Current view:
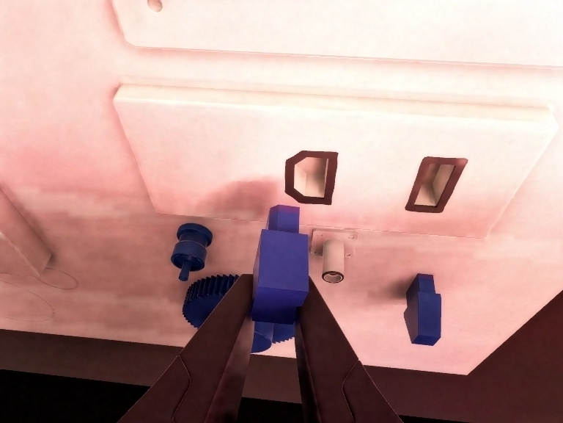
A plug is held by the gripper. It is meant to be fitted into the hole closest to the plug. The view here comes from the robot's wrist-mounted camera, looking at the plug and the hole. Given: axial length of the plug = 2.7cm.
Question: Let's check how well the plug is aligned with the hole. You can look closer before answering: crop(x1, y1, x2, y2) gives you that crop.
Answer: crop(150, 80, 380, 310)
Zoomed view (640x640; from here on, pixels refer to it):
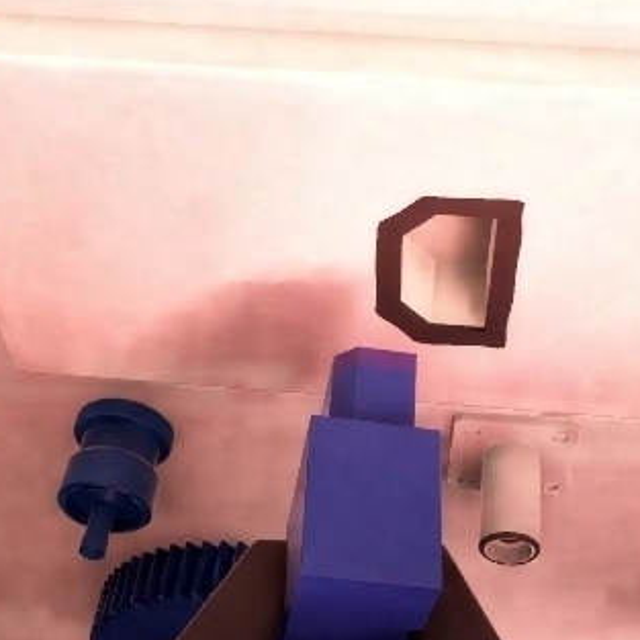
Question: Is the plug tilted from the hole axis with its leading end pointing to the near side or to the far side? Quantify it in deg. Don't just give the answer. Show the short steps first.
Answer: Leading end at (363, 396)
20 mm back along its center line: (355, 568)
If it were straight, that would be at (342, 565)
The difference has a component of 2.4 px to the far side
At about 5.13 px/mm, that's 2.4 / 5.13 = 0.5 mm
Its back end leans asin(0.5 / 20) = 1° that way, so its leading end points to the near side
Answer: 1 degree to the near side
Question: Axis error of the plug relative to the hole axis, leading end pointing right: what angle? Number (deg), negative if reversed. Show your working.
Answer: Leading end at (363, 396)
20 mm back along its center line: (355, 568)
If it were straight, that would be at (342, 565)
The difference has a component of 13.9 px right
At about 10.61 px/mm, that's 13.9 / 10.61 = 1.3 mm
Its back end leans asin(1.3 / 20) = 4° that way, so its leading end points left
Answer: -4
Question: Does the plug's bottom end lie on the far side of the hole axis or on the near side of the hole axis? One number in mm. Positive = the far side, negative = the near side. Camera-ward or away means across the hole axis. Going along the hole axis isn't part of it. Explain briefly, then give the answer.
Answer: Leading end at (363, 396), hole at (445, 275)
Gap along the axis ≈ 15.4 mm
Pushed straight in, it lands at (377, 288)
Its miss has a component of 19.5 px to the far side
Scale that way ≈ 6.08 px/mm
Offset = 19.5 / 6.08 = 3.2 mm
Answer: 3.2
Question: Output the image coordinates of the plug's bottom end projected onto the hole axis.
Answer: (437, 385)
